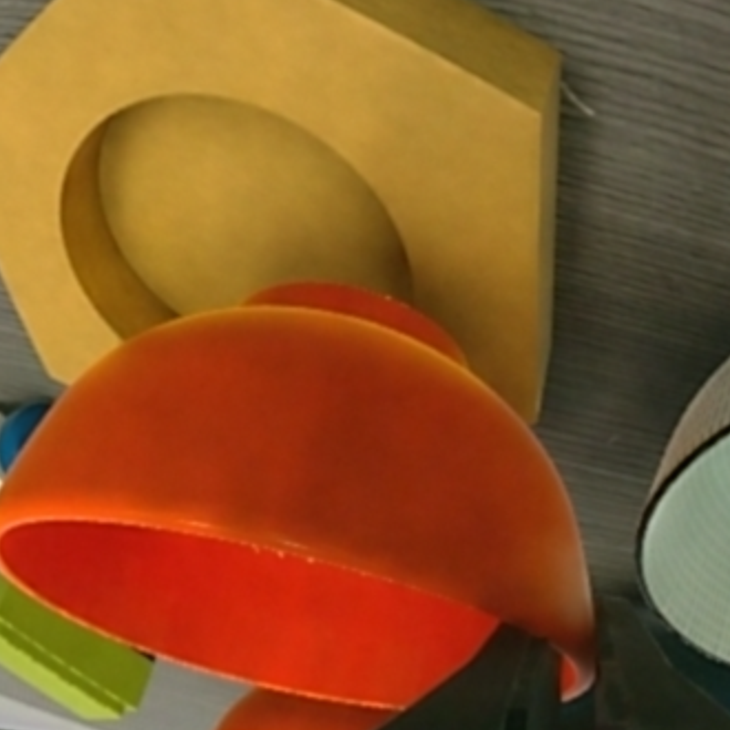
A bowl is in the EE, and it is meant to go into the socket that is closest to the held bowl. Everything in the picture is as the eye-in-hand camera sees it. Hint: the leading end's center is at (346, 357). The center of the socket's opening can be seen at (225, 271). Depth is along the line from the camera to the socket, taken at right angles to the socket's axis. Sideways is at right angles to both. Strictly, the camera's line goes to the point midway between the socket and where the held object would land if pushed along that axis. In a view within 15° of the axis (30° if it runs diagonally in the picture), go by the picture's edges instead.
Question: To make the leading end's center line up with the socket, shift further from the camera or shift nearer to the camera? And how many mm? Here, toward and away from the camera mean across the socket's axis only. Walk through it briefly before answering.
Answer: Leading end at (346, 357), socket at (225, 271)
Gap along the axis ≈ 5.4 mm
Pushed straight in, it lands at (354, 340)
Its miss has a component of 1.2 px further from the camera
Scale that way ≈ 3.4 px/mm
Offset = 1.2 / 3.4 = 0.4 mm
Answer: nearer, 0.4 mm
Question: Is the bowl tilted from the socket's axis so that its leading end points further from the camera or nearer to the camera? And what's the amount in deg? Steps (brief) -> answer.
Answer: If it were straight, the bowl would be seen about 48° from end-on
It's seen about 59° from end-on
Its tail end leans 59 - 48 = 11° further from the camera, so its leading end points nearer to the camera
Answer: nearer, 11°
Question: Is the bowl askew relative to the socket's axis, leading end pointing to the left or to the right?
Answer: left
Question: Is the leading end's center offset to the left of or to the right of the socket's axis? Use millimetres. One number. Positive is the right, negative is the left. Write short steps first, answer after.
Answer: Leading end at (346, 357), socket at (225, 271)
Gap along the axis ≈ 5.4 mm
Pushed straight in, it lands at (354, 340)
Its miss has a component of 146.6 px to the right
Scale that way ≈ 4.76 px/mm
Offset = 146.6 / 4.76 = 30.8 mm
Answer: 30.8
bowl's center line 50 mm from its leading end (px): (290, 591)
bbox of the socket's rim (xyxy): [60, 93, 412, 408]
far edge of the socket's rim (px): (181, 382)
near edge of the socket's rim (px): (292, 121)
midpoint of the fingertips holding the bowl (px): (572, 581)
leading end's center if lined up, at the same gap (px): (214, 287)
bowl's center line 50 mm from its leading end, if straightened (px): (268, 563)
